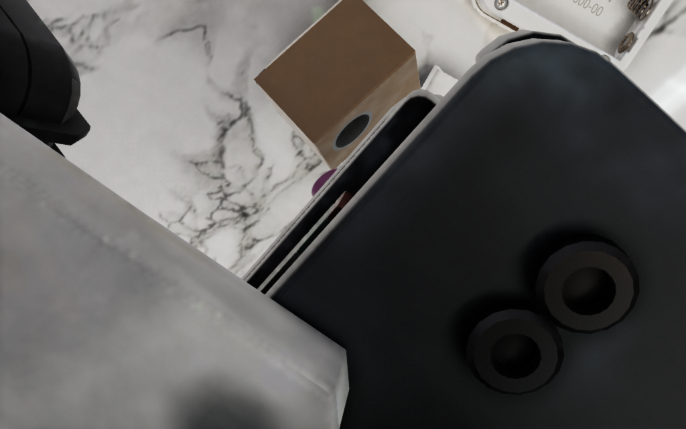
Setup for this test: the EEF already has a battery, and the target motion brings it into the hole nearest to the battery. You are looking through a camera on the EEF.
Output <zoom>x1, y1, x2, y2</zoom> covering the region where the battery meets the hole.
<zoom>230, 70, 430, 270</zoom>
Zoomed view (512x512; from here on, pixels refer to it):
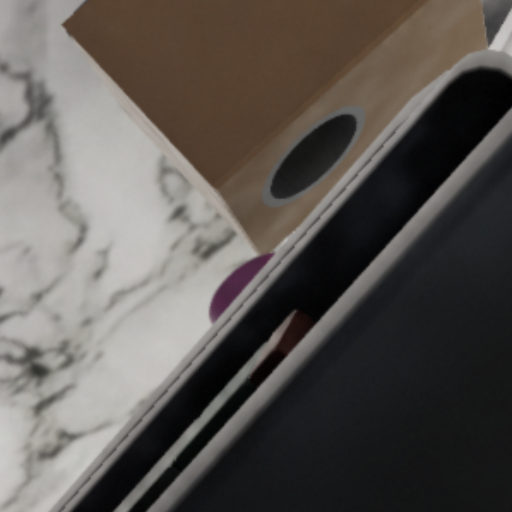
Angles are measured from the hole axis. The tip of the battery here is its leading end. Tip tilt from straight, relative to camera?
11° away from the camera.
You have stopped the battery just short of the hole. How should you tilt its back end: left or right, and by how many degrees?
Right, 2°
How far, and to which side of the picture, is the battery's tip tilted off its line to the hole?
2° to the right
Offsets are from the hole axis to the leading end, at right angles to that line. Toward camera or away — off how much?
6.2 mm toward the camera.
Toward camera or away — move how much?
6.2 mm away from the camera.
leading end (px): (247, 287)
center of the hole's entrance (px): (314, 157)
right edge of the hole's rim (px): (355, 117)
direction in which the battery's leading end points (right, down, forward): [-0.57, -0.68, 0.46]
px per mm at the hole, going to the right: 9.8
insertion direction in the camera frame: [-0.65, -0.71, 0.27]
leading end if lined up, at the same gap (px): (361, 206)
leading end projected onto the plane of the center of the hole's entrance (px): (199, 235)
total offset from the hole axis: 15.1 mm
